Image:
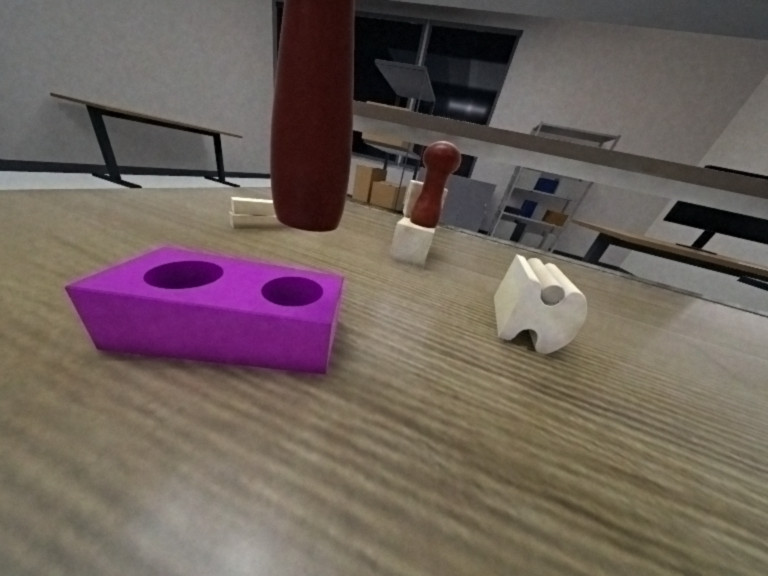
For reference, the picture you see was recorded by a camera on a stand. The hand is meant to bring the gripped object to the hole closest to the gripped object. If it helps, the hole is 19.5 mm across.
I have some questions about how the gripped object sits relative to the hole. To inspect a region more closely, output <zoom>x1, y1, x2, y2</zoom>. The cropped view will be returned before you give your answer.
<zoom>20, 0, 450, 430</zoom>
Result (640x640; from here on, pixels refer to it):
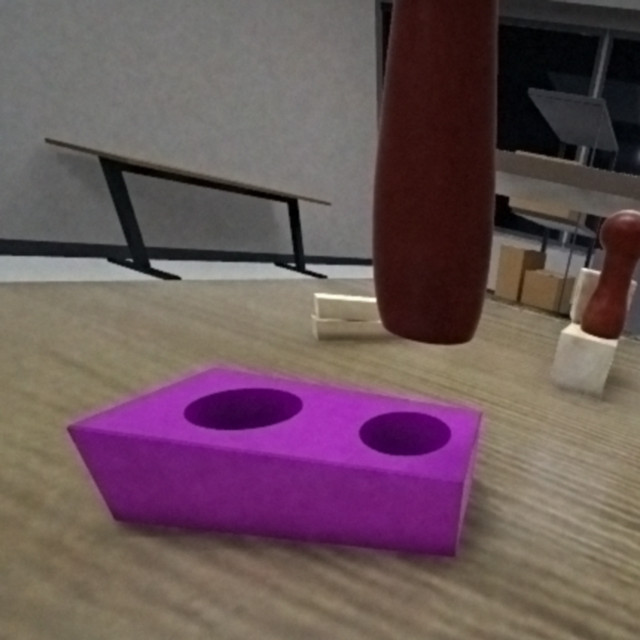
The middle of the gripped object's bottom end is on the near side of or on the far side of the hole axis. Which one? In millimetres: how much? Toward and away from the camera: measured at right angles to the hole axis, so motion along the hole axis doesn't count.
4 mm to the near side
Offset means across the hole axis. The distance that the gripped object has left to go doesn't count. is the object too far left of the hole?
no
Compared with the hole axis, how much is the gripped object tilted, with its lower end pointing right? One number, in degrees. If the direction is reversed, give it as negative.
-0.5
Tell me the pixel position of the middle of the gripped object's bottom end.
(429, 331)
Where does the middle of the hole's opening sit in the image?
(407, 431)
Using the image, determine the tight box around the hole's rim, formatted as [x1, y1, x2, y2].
[359, 411, 451, 456]
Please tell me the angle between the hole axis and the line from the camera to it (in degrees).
58.9
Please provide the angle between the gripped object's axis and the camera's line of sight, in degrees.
73.8
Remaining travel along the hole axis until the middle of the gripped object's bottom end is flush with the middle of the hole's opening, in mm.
24 mm
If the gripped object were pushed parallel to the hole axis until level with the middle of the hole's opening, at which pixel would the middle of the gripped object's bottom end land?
(424, 440)
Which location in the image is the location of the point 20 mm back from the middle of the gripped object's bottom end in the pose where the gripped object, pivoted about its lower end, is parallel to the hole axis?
(435, 208)
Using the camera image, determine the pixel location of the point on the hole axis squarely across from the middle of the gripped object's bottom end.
(409, 323)
